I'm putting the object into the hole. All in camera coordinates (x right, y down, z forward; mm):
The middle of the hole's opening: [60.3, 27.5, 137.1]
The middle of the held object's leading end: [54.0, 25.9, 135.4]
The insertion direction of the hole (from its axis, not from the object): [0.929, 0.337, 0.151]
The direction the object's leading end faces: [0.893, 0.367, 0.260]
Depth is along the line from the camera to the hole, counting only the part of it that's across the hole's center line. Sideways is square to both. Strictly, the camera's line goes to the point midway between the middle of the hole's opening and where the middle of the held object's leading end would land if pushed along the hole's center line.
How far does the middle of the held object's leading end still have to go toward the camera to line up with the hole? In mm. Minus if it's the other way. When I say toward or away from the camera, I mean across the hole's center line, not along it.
-1

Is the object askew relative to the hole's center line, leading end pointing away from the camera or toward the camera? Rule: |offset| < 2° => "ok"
away

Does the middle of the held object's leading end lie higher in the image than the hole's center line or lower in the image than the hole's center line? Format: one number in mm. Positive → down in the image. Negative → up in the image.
1

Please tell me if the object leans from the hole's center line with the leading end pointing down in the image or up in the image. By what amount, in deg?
down, 2°
